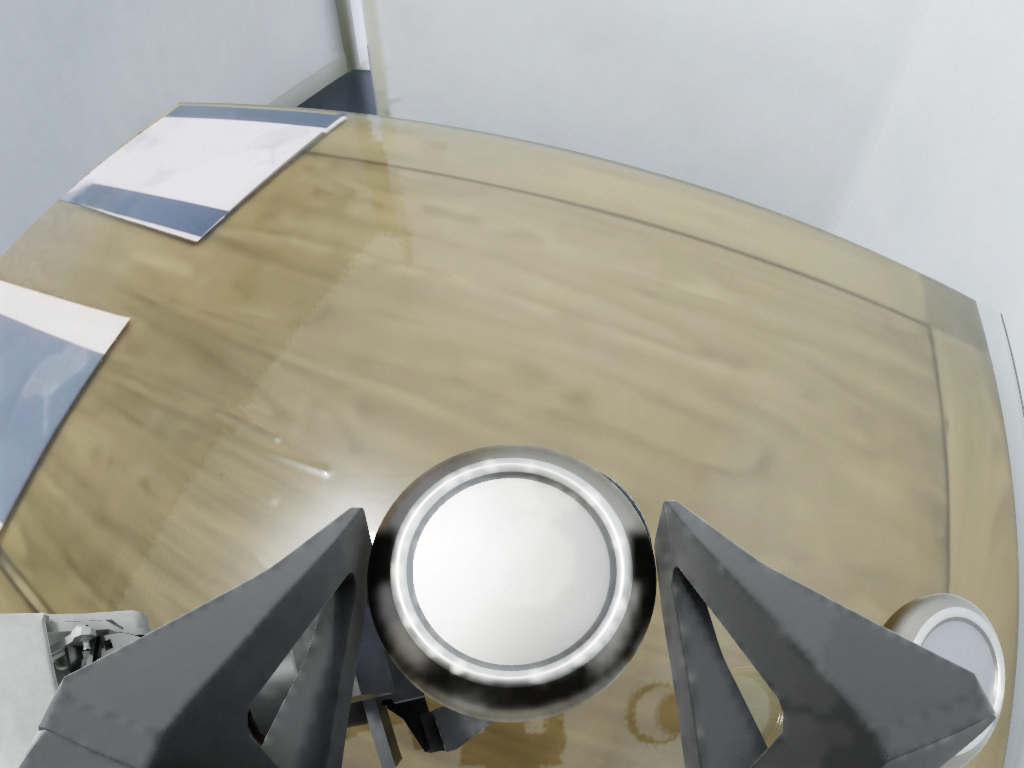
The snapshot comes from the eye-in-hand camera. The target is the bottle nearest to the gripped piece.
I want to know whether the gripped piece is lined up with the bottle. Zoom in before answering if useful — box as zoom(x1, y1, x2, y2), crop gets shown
zoom(210, 208, 770, 768)
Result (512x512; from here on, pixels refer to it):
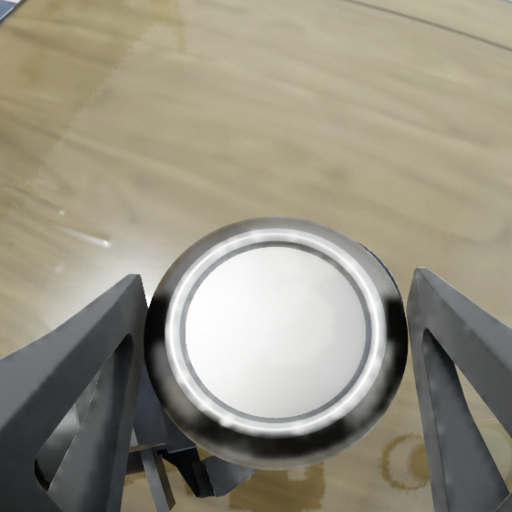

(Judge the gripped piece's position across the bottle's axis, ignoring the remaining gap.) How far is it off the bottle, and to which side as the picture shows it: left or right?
11 mm to the left

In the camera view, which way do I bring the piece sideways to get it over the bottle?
To the right

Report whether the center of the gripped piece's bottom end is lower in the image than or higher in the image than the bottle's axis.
Lower

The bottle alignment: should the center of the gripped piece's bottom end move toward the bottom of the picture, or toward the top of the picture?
Up

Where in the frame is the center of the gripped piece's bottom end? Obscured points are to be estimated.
(275, 340)

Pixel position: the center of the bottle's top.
(310, 313)

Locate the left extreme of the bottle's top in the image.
(213, 312)

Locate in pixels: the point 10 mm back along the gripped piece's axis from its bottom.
(275, 330)

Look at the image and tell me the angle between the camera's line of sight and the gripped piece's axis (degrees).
13 deg

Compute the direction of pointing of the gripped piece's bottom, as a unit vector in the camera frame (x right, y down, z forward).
[0.01, 0.57, 0.82]

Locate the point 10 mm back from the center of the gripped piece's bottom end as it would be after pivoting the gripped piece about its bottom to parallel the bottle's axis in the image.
(275, 330)

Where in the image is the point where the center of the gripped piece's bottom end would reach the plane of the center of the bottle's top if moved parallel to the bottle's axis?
(275, 360)

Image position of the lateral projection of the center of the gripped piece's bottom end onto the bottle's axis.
(317, 284)
